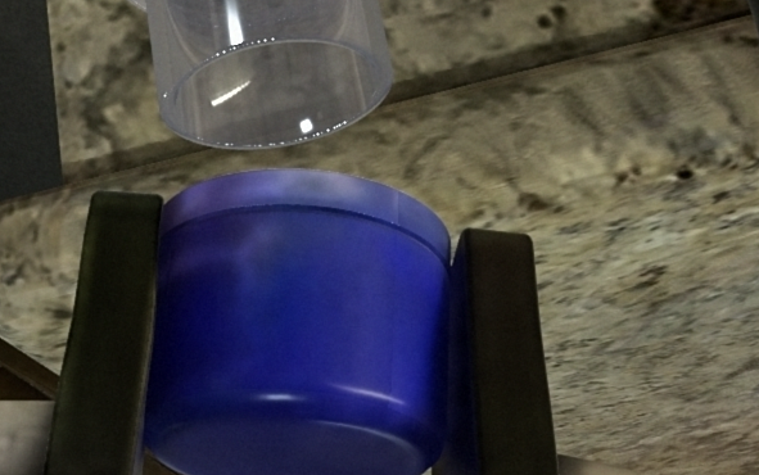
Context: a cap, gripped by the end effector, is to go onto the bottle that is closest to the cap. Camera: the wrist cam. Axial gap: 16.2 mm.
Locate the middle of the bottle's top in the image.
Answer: [276, 95]
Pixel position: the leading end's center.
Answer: [300, 240]
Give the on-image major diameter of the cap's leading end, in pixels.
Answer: 298 px
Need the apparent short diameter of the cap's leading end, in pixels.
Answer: 134 px
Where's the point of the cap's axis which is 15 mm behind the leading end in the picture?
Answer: [292, 376]
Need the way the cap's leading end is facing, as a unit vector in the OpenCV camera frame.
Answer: [0.08, -0.88, 0.47]
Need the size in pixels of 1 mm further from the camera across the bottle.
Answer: 4.4
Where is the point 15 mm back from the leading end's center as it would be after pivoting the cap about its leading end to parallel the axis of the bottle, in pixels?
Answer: [323, 379]
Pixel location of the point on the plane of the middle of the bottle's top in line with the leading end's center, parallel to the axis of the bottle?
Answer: [278, 103]
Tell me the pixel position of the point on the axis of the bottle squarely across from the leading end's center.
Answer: [299, 233]
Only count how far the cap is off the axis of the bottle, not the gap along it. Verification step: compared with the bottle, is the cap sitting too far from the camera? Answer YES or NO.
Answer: YES
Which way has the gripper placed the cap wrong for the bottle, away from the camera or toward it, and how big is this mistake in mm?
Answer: Away from the camera, 1.8 mm.
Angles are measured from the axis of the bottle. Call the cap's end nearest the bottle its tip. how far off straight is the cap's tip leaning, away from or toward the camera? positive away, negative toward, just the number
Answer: +5°
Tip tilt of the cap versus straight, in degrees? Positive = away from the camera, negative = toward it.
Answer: +5°
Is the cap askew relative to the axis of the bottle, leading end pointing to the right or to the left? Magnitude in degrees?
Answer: Right, 11 degrees
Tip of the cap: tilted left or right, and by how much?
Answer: Right by 11°
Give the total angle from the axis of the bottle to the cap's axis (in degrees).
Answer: 13 degrees
